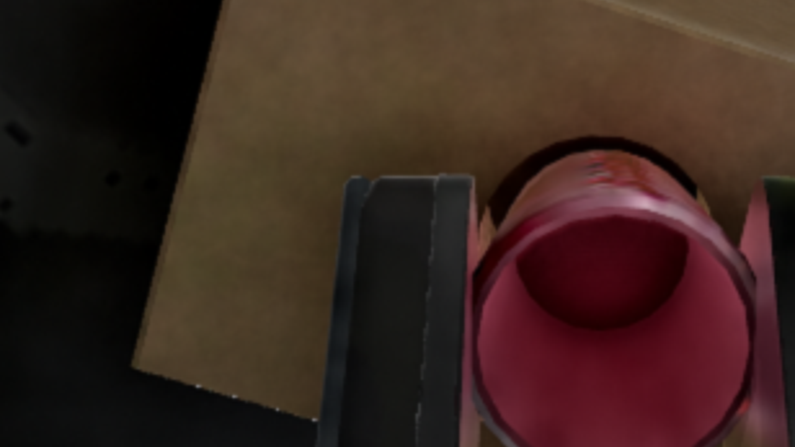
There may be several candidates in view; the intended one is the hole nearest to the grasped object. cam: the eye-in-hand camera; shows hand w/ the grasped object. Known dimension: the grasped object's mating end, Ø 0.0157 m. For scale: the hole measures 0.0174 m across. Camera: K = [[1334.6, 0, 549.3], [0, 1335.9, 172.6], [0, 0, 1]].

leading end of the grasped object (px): (600, 240)
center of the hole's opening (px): (596, 248)
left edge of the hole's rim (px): (477, 257)
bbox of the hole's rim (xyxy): [478, 135, 714, 354]
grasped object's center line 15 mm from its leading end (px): (610, 313)
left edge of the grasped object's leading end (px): (503, 247)
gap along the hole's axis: 5.3 mm
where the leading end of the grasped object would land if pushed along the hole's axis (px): (598, 212)
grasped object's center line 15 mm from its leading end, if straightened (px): (608, 338)
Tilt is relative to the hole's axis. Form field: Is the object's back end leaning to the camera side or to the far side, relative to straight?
The back end leans 6° to the camera side.
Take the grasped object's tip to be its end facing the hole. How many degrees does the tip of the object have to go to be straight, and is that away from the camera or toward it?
6°, toward the camera
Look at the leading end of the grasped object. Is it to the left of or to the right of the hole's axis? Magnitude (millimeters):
right, 0.4 mm
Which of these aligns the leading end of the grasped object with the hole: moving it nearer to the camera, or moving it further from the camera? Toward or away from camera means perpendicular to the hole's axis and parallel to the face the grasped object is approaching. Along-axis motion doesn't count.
further
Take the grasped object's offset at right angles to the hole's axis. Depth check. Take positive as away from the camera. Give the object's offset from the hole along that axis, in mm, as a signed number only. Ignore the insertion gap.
-2.8
